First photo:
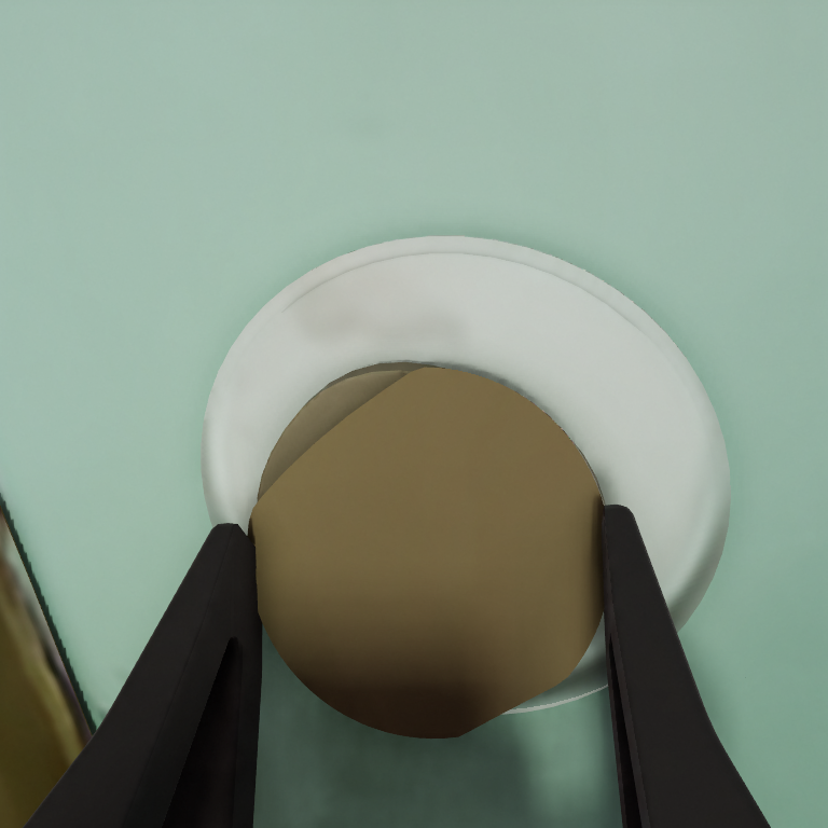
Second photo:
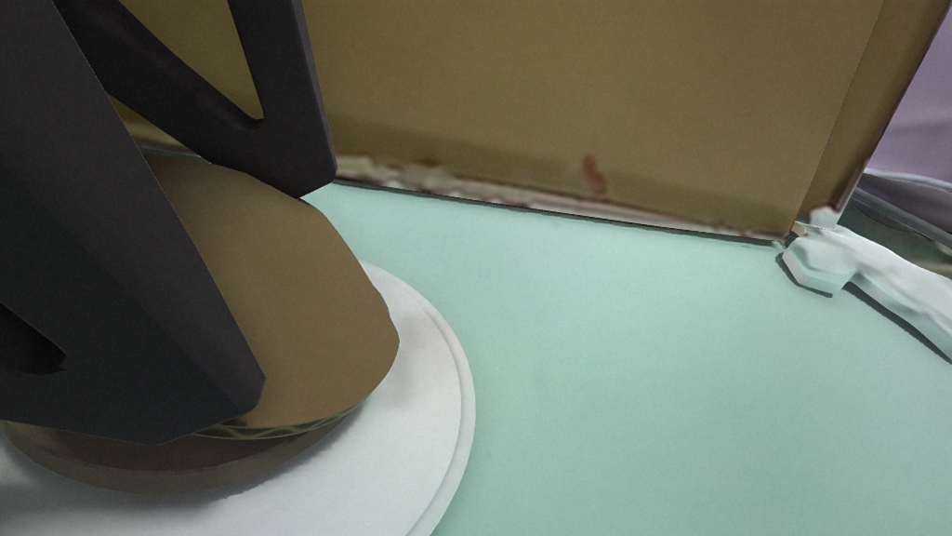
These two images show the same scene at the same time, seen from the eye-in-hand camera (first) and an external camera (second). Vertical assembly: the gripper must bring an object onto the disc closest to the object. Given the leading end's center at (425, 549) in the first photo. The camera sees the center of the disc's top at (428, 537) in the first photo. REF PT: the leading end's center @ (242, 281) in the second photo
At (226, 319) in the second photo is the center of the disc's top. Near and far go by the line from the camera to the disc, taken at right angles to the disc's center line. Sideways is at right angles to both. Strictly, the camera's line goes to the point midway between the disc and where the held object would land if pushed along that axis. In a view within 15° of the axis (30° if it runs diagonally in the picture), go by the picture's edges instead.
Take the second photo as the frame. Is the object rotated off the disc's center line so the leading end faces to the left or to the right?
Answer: left

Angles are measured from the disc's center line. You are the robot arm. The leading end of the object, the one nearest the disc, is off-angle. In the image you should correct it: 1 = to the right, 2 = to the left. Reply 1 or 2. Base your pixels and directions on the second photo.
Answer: 1

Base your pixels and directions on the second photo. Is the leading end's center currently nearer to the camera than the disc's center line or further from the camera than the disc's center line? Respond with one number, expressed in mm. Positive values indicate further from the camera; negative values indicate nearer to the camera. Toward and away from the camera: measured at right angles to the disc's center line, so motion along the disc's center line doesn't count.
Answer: -2.5

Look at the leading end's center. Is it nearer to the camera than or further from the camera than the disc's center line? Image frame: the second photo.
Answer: nearer
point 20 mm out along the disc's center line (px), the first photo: (404, 604)
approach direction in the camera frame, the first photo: [0.18, -0.34, 0.92]
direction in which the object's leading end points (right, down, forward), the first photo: [0.20, 0.01, 0.98]
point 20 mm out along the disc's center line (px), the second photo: (222, 217)
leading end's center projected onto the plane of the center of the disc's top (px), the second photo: (243, 328)
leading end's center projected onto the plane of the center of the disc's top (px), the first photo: (436, 519)
